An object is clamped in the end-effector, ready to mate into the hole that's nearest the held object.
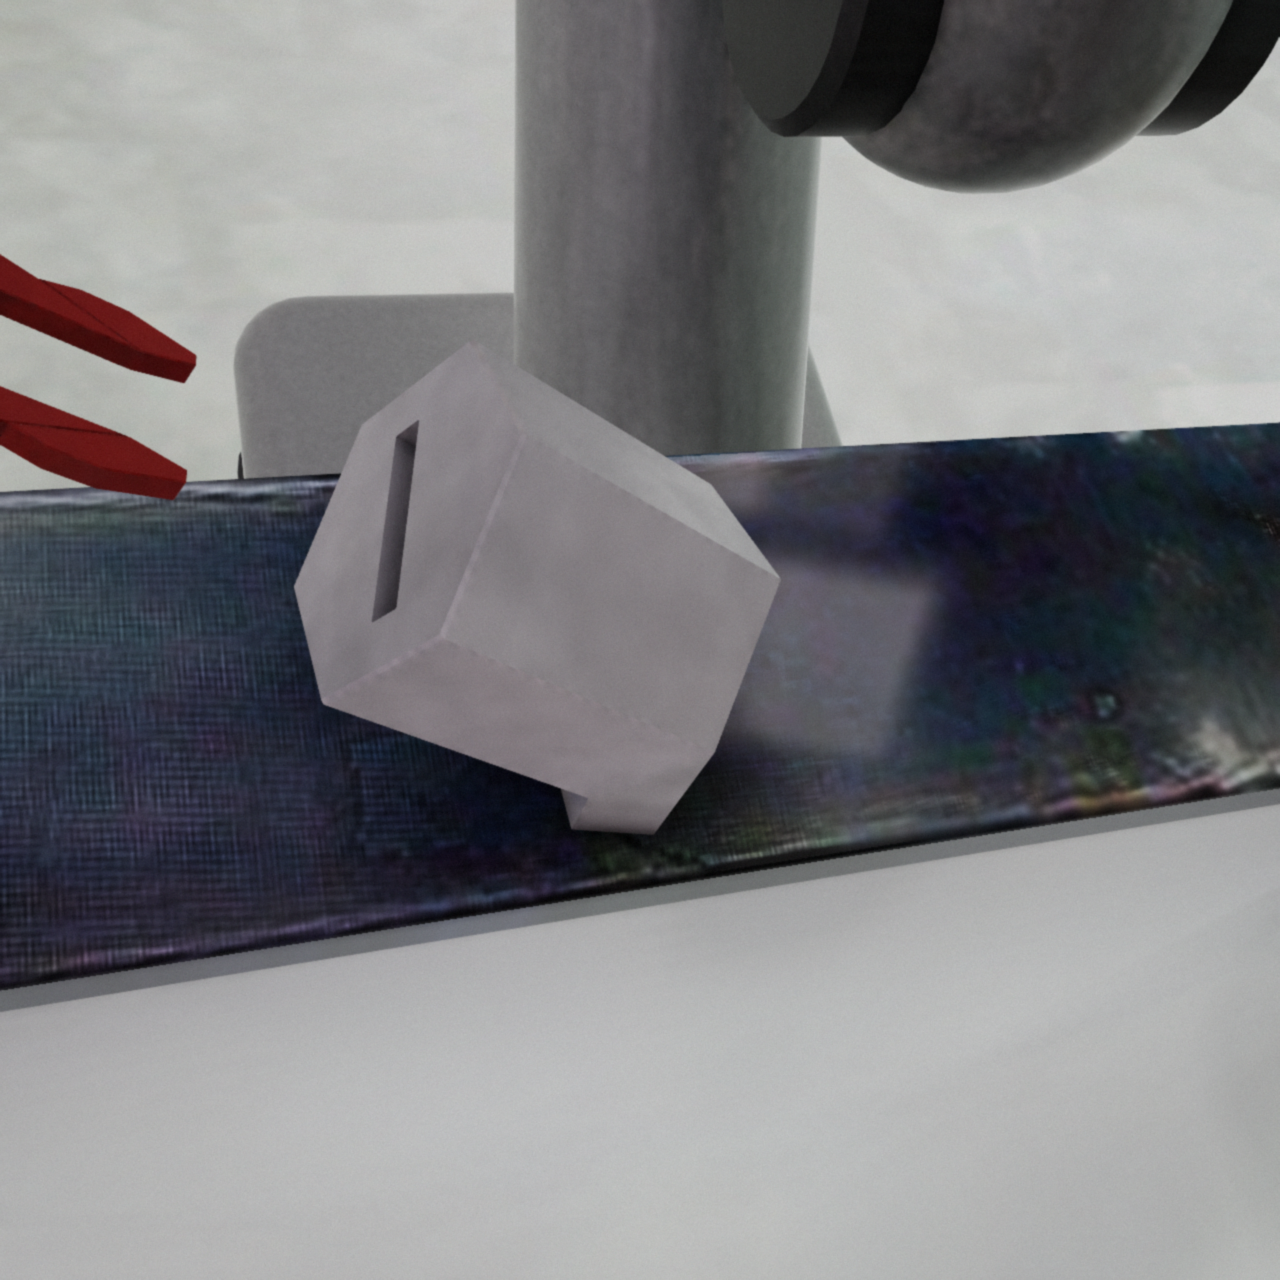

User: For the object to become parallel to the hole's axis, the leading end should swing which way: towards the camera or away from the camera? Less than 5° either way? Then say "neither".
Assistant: neither
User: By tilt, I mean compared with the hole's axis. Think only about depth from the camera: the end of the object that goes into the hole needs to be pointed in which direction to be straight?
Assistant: Away from the camera
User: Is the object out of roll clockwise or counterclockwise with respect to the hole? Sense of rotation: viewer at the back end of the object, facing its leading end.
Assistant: Counterclockwise
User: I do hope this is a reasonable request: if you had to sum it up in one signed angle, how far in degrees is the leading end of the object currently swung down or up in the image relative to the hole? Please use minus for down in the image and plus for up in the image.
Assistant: +3°
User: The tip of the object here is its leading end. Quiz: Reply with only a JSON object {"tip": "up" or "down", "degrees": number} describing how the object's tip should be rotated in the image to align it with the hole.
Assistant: {"tip": "down", "degrees": 3}
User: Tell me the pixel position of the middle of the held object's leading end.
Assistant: (186, 425)
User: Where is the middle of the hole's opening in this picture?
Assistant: (396, 517)
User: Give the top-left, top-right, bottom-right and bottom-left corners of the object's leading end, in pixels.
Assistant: (197, 352), (186, 485), (173, 504), (185, 371)
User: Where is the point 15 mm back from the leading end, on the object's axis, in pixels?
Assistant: (61, 374)
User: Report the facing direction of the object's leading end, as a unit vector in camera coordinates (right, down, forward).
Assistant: [0.76, 0.30, 0.58]
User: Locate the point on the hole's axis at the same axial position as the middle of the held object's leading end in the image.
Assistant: (188, 418)
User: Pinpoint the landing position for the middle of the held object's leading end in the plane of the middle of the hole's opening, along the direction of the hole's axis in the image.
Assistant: (394, 523)
